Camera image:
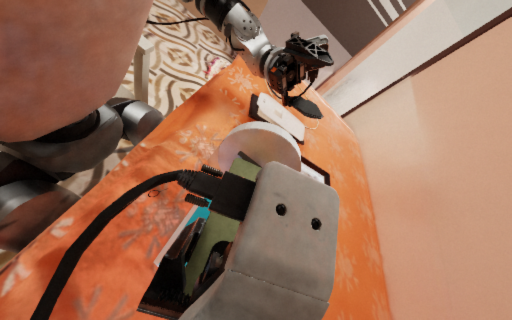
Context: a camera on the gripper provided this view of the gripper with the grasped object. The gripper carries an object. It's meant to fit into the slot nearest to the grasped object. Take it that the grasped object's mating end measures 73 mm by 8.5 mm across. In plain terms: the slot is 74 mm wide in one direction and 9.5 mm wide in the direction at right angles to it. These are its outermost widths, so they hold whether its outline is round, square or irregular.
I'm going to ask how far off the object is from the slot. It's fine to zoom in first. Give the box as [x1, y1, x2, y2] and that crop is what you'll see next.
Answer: [210, 120, 310, 220]
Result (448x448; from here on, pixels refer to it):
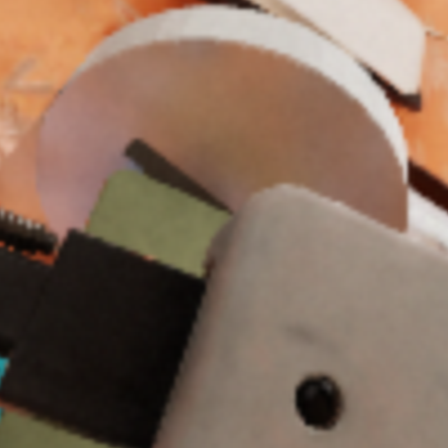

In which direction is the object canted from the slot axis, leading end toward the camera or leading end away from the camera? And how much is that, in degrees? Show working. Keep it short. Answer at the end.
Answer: If it were straight, the object would be seen about 41° from end-on
It's seen about 52° from end-on
Its rear end leans 52 - 41 = 11° away from the camera, so its leading end points toward the camera
Final answer: toward, 11°

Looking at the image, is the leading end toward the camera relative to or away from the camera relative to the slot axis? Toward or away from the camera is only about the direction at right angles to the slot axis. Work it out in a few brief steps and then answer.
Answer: Leading end at [212, 212], slot at [213, 210]
Gap along the axis ≈ 5.7 mm
Pushed straight in, it lands at [215, 201]
Its miss has a component of 8.7 px toward the camera
Scale that way ≈ 2.24 px/mm
Offset = 8.7 / 2.24 = 3.9 mm
Final answer: toward

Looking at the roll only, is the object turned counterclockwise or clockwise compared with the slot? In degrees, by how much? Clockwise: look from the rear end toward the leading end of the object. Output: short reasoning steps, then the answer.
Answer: Across its leading end, its midline runs from [121, 170] to [300, 253]
Matched to the slot, that would run from [132, 157] to [286, 263]
So it's rolled about 15° counterclockwise
Final answer: counterclockwise, 15°

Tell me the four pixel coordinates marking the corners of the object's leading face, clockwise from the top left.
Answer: [125, 163], [306, 247], [295, 258], [117, 177]

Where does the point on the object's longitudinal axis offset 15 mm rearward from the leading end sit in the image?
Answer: [202, 248]

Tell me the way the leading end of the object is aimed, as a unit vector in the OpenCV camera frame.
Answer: [0.24, -0.73, 0.65]

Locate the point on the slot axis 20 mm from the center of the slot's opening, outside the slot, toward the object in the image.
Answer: [202, 250]
